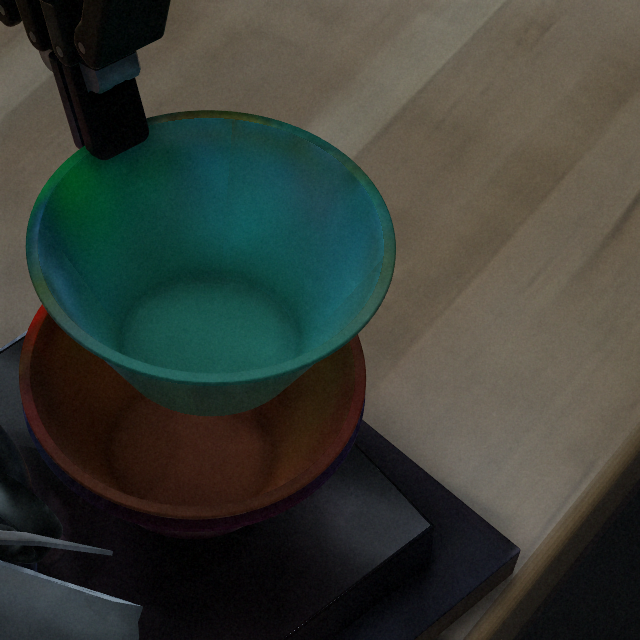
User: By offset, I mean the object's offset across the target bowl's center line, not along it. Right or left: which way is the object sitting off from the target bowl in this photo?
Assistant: right
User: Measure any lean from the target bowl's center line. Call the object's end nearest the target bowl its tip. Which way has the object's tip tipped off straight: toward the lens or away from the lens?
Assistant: Toward the lens, by 3°.
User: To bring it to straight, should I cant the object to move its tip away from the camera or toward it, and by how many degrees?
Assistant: Tip away from the camera, 3°
